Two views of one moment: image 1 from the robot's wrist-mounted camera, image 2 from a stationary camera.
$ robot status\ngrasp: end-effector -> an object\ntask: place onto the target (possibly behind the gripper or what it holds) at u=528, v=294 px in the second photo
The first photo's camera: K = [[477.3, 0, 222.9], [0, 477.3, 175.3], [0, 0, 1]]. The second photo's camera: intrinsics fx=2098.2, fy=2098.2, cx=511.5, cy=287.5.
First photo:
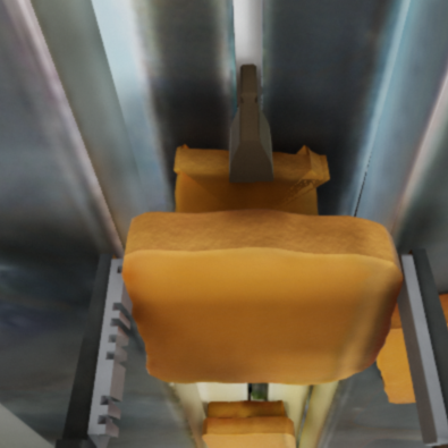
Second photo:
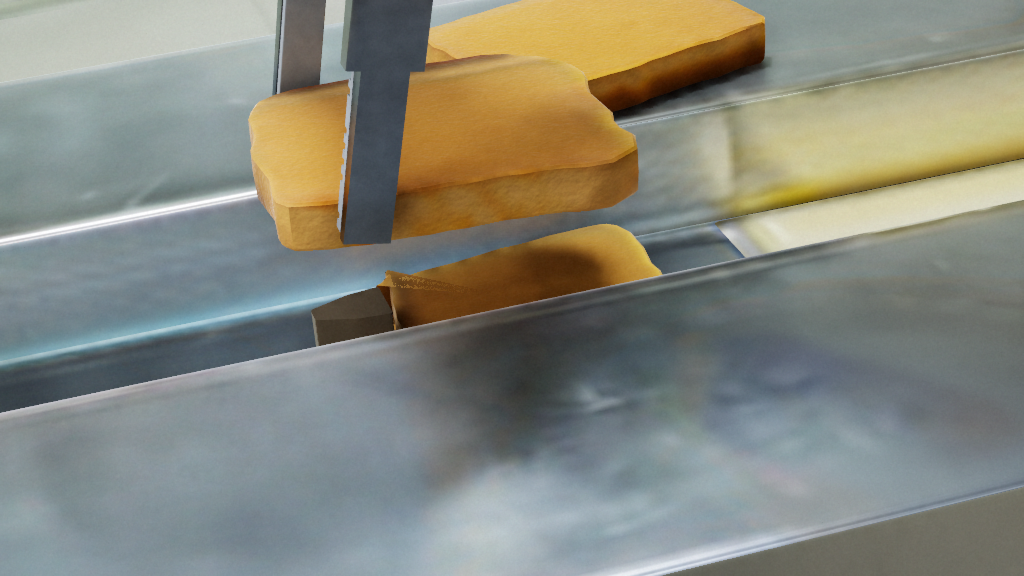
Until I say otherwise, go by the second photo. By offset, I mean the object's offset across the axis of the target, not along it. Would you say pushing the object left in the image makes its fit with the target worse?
Yes

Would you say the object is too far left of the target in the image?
Yes

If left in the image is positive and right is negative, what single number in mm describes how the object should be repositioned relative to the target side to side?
-22.2 mm

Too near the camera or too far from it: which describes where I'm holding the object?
Too near the camera.
